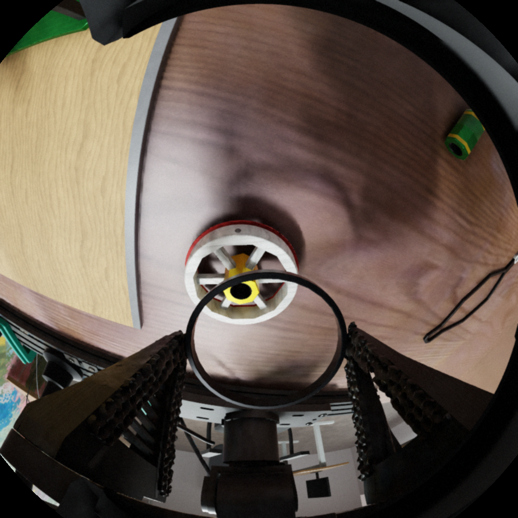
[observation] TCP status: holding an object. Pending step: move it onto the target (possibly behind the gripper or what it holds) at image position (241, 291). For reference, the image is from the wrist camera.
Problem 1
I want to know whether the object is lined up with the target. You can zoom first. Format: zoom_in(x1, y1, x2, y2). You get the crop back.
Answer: zoom_in(100, 210, 340, 450)
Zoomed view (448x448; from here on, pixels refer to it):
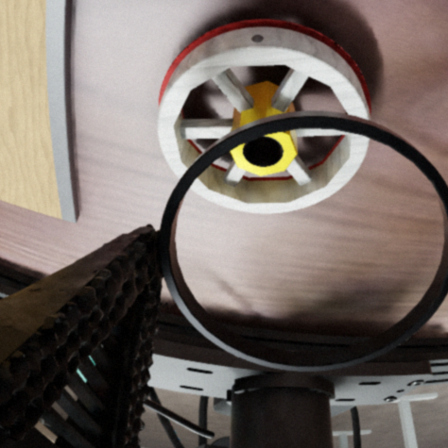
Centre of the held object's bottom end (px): (311, 254)
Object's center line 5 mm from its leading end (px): (311, 265)
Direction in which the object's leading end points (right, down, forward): [0.00, -0.15, 0.99]
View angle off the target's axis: 40°
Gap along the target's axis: 33.5 mm
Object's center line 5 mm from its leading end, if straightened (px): (312, 271)
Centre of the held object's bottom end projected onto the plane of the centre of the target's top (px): (303, 164)
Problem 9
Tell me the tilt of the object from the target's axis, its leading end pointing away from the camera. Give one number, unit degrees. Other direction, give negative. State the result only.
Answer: 23
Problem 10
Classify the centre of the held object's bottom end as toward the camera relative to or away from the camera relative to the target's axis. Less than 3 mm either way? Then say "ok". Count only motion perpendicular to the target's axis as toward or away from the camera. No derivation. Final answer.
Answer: Away
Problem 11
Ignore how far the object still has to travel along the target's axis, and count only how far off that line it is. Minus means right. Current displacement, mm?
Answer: -11.9 mm
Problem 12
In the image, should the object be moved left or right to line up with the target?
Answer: Left
